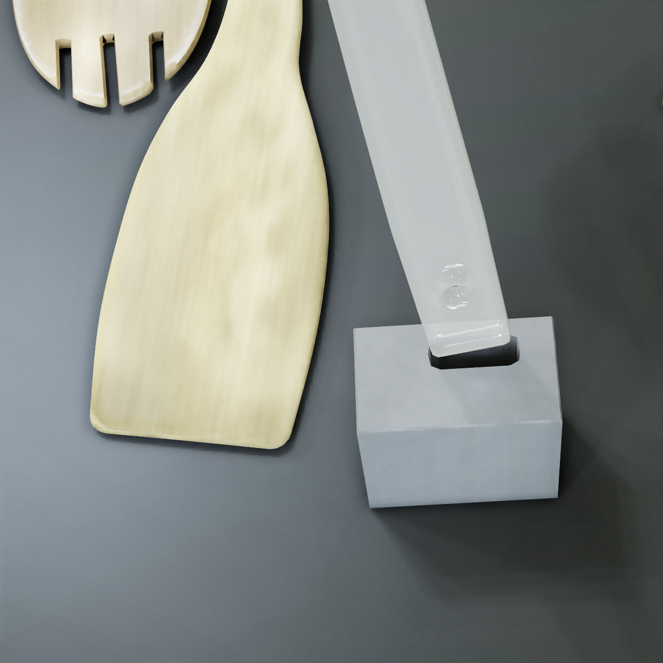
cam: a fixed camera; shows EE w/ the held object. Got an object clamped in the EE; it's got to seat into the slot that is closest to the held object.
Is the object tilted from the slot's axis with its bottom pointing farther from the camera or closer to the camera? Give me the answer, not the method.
closer
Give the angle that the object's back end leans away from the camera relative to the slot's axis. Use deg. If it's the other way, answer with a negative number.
11
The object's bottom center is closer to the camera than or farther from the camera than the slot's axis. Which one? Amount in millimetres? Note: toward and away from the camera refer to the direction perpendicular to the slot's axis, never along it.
0 mm
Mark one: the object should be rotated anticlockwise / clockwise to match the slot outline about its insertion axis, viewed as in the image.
clockwise
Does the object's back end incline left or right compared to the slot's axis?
left
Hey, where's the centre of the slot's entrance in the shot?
(474, 351)
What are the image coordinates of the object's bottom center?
(471, 344)
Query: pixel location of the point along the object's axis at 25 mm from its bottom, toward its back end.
(450, 271)
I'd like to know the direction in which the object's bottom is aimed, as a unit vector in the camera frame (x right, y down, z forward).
[0.23, 0.61, 0.76]
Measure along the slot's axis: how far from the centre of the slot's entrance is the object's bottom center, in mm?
4 mm
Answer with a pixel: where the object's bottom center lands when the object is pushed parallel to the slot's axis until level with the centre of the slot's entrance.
(471, 351)
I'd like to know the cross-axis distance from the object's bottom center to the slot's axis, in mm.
0
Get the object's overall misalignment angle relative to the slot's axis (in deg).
14
